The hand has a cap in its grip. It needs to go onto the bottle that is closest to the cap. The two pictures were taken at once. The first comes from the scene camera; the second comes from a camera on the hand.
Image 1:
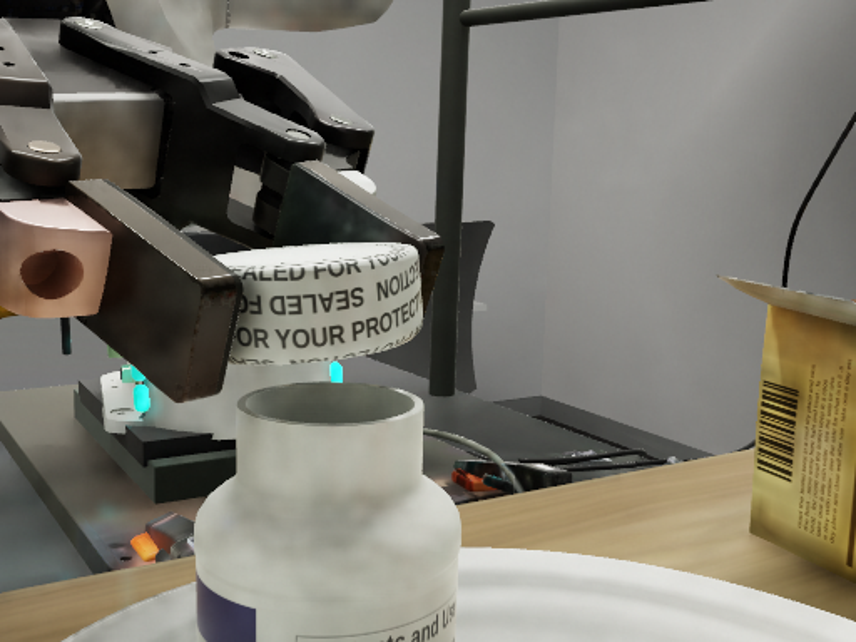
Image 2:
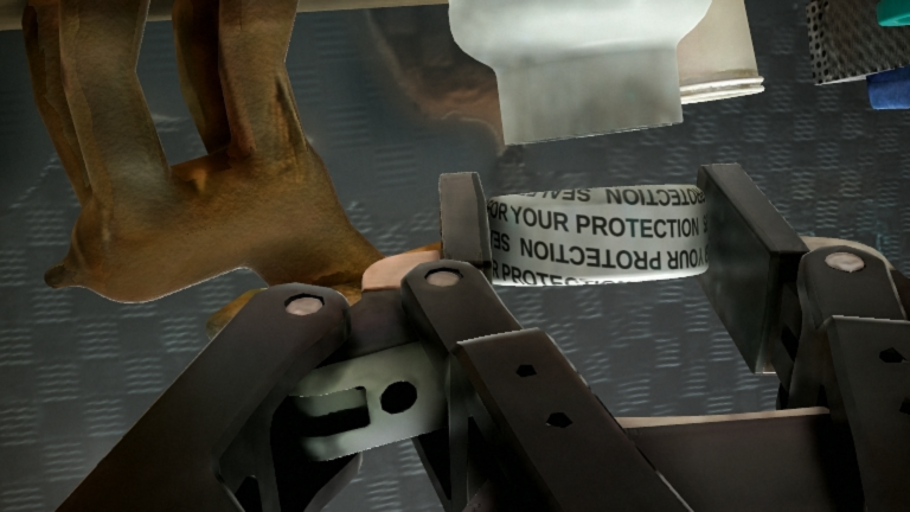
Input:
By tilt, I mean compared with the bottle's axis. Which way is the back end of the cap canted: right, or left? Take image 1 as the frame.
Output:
It's canted left.
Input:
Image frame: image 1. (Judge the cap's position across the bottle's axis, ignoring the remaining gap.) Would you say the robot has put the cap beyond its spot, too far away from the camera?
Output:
Yes
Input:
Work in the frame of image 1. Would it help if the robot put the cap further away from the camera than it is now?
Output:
No
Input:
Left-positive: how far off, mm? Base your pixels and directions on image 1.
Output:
4 mm
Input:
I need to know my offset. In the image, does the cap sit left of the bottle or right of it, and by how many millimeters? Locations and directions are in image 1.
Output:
Left of it, 4 mm
